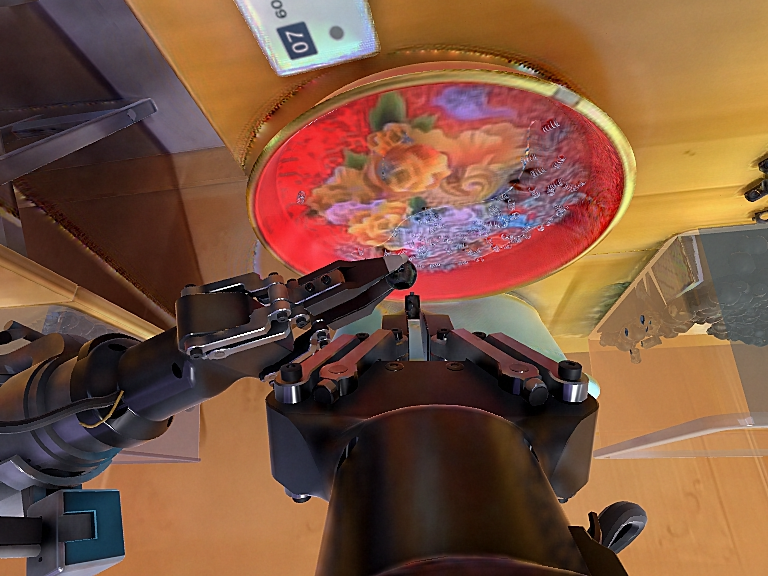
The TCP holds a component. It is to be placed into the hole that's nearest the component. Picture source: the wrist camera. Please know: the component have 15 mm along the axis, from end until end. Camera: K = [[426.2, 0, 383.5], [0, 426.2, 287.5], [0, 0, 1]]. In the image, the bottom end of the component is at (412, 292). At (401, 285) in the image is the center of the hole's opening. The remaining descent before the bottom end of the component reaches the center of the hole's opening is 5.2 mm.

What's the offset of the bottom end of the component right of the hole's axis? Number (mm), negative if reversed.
6

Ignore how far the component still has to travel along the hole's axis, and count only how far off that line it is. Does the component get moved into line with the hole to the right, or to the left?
left

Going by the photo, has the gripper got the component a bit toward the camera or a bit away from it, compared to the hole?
A bit toward the camera, 2 mm.

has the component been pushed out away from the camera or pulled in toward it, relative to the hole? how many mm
pulled in toward the camera, 2 mm

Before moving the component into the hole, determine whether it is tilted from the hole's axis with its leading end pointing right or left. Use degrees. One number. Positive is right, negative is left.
1

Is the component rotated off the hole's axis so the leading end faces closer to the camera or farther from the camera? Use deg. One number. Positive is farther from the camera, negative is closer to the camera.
-16

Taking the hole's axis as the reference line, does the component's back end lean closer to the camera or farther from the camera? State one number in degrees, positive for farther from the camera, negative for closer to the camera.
16
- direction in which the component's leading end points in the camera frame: [-0.01, -0.99, 0.16]
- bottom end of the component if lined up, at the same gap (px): (401, 294)
